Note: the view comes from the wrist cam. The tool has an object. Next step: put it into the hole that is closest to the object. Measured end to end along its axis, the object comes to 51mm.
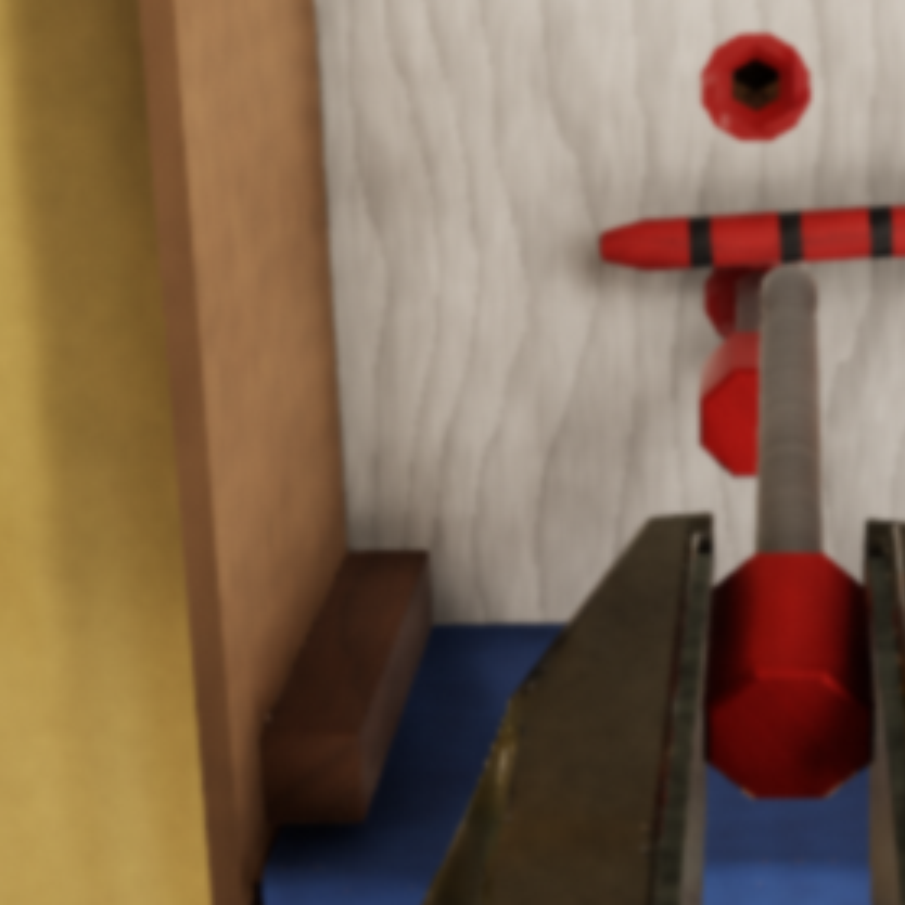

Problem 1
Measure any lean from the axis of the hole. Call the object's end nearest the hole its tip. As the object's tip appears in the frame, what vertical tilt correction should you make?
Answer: Tip tilted down
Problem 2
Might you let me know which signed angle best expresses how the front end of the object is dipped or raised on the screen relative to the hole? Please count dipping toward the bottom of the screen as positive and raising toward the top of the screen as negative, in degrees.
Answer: -14°
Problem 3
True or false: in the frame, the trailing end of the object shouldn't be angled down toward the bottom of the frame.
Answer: True
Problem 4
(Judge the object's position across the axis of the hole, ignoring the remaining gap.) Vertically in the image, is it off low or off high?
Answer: Low
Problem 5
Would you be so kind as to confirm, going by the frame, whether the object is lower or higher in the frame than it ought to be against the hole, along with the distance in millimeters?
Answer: Lower, 5 mm
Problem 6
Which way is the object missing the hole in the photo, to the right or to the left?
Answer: It's missing it to the right.
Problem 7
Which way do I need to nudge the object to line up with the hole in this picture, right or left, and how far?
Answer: Left, 2 mm
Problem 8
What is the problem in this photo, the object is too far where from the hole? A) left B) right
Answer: B
